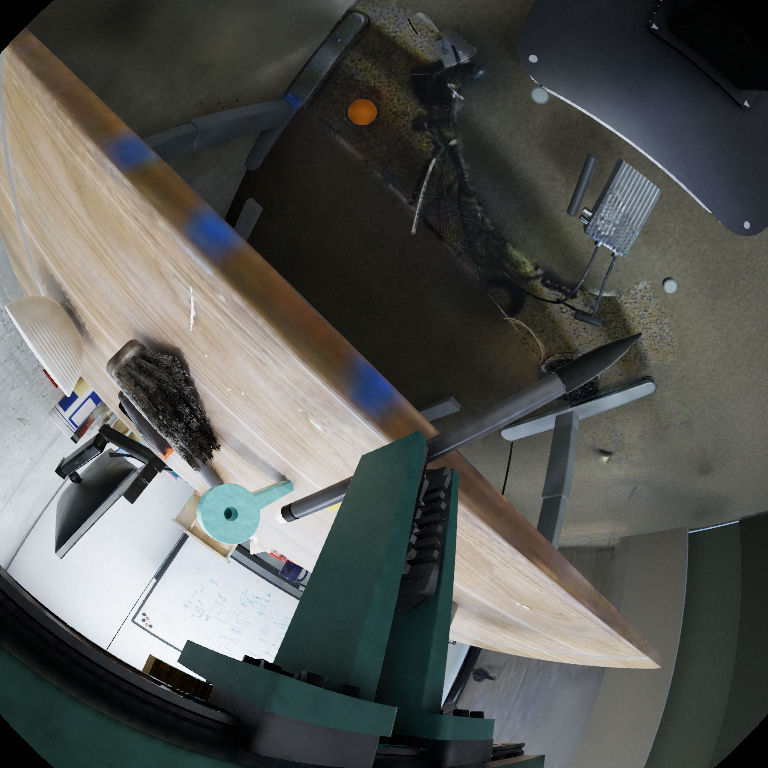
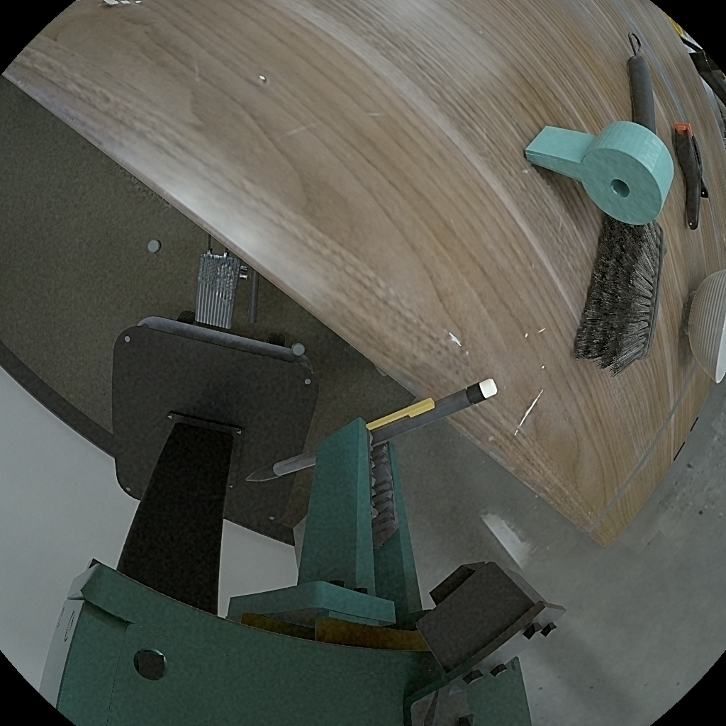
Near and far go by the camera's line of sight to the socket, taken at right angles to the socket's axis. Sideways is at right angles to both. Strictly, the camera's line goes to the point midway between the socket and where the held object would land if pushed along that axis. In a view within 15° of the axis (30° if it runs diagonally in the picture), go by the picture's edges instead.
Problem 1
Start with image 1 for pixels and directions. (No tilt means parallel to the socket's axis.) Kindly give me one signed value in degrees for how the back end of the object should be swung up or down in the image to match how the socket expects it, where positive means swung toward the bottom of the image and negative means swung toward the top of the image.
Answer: +19°

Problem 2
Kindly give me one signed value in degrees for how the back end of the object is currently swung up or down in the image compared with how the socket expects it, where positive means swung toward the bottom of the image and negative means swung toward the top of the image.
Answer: -19°

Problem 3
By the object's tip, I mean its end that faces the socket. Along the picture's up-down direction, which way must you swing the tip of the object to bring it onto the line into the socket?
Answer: Upward

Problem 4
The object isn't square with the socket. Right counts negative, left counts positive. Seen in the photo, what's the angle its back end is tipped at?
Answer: -23°

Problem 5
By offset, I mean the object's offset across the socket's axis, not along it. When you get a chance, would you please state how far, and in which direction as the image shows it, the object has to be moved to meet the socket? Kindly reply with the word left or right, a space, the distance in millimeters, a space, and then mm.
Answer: right 2.3 mm

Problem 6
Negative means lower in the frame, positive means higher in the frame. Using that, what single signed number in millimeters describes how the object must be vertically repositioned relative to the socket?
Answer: -1.6 mm
